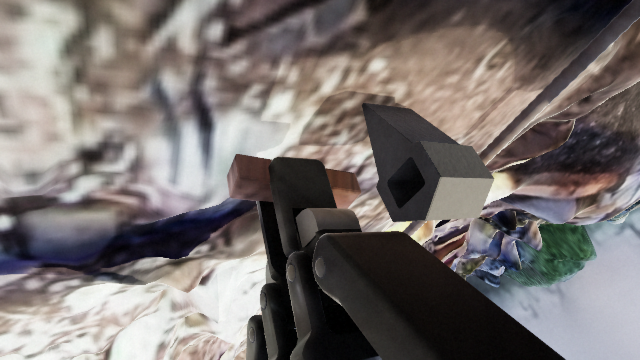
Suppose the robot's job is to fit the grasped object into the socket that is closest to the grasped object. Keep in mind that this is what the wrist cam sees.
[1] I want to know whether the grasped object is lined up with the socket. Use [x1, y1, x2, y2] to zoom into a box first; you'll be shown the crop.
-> [190, 70, 460, 340]
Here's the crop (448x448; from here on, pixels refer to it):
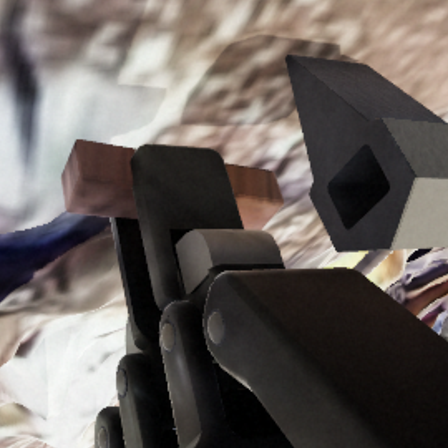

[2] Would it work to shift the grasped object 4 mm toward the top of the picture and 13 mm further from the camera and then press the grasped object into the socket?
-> Not yet. That move goes the wrong way. Swing the grasped object's back end 6 degrees toward the bottom of the picture and 4 degrees nearer to the camera, pivoting on its leading end. Turn it 3 degrees anticlockwise, as seen from its back end. Move the grasped object 4 mm toward the top of the picture and 13 mm nearer to the camera. Then push it straight in.

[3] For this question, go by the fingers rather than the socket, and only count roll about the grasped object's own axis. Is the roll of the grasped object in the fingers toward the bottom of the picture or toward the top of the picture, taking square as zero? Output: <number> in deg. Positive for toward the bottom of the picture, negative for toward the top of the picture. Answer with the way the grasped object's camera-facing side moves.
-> 0

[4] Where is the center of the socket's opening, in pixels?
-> (356, 187)

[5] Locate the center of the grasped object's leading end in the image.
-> (268, 203)

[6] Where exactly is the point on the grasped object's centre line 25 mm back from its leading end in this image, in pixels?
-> (181, 193)

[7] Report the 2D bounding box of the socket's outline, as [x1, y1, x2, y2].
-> [324, 141, 393, 231]

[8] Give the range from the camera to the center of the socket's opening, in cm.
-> 16.5 cm

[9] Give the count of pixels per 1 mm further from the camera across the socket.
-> 2.9

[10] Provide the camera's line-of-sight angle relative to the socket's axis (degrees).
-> 44 degrees

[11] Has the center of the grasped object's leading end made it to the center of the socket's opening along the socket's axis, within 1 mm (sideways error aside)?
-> No

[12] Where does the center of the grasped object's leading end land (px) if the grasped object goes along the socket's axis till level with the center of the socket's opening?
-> (321, 203)

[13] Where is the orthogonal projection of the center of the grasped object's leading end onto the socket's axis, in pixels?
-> (302, 186)
